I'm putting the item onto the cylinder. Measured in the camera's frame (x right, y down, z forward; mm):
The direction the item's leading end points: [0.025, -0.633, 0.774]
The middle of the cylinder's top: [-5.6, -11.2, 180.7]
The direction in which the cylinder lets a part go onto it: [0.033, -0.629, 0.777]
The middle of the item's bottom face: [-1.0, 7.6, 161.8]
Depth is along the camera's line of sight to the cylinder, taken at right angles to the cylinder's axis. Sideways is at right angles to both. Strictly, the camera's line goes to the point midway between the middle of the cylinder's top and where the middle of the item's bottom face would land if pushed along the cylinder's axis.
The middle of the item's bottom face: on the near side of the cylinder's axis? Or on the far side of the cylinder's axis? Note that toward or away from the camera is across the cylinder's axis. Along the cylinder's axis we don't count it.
far side
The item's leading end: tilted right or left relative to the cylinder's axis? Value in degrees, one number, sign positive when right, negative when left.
-0.5
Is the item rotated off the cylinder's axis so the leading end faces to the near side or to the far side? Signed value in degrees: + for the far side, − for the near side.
-0.3
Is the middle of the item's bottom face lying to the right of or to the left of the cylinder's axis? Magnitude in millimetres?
right, 6 mm
